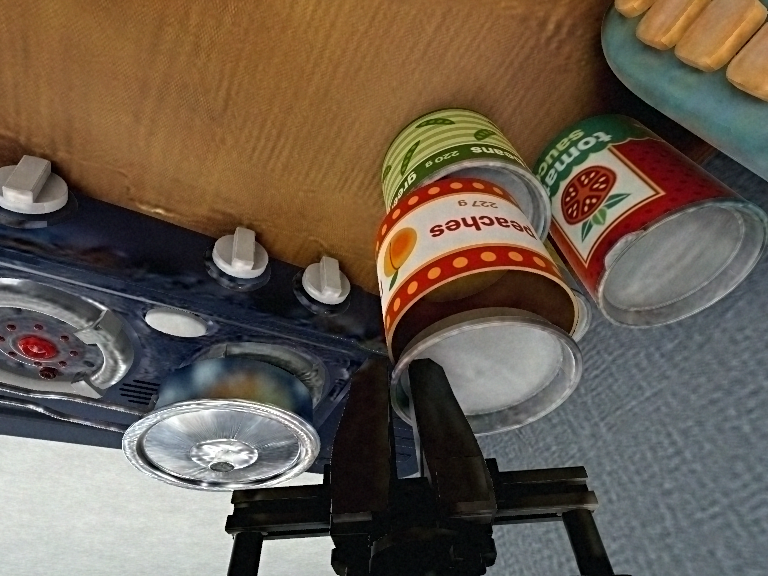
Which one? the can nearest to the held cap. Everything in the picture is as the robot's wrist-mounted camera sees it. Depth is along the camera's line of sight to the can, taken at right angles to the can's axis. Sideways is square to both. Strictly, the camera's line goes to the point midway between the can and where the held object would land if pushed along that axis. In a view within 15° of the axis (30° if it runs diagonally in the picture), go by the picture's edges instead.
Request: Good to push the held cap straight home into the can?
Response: Not yet. Move the held cap 4 mm to the right and 12 mm nearer to the camera. Then guide it straight in.
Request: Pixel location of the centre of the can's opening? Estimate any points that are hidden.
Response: (482, 337)
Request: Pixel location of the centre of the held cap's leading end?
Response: (478, 366)
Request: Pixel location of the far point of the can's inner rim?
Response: (497, 385)
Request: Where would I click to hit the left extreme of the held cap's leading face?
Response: (399, 387)
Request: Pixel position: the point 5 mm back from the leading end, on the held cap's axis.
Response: (482, 377)
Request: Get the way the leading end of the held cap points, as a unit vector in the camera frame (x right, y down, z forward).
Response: [-0.06, -0.67, 0.74]
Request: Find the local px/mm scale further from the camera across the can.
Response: 1.8
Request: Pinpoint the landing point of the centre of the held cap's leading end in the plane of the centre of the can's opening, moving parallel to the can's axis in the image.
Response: (477, 361)
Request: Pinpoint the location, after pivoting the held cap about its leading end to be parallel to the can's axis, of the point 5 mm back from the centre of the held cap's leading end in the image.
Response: (482, 377)
